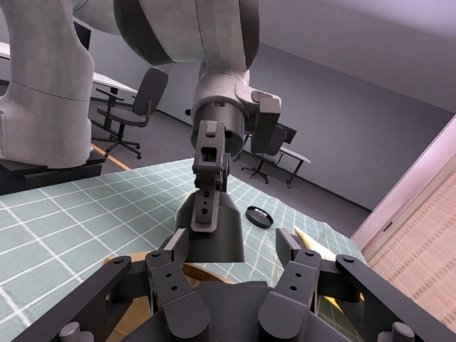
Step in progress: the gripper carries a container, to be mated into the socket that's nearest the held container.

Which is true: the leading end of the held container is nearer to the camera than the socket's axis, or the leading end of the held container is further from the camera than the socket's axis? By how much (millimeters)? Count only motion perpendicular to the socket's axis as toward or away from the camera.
Hard to tell from this view: probably between 3 mm nearer and 14 mm further. I'd look again from closer, or from another side.

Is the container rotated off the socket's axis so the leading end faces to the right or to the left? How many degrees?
22° right

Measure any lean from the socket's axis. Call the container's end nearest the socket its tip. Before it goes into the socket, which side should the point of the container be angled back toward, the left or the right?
It should be angled back toward the left.

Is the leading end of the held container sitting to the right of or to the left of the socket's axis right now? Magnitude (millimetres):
1 mm left

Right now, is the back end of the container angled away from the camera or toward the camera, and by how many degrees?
Away from the camera, 7 degrees

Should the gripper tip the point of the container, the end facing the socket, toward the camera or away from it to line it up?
Away from it

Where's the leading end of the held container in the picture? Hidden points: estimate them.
(207, 262)

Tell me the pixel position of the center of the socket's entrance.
(201, 278)

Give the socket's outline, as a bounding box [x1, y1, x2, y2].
[164, 261, 238, 300]

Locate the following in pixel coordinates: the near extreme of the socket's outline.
(196, 290)

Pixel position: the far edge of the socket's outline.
(204, 270)

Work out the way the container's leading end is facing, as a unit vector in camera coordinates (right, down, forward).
[0.00, 0.89, -0.45]

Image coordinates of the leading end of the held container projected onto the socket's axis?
(207, 262)

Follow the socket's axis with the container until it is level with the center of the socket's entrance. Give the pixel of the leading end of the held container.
(200, 278)

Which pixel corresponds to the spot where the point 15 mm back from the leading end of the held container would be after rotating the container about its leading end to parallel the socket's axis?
(213, 247)

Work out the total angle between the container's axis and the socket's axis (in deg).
23
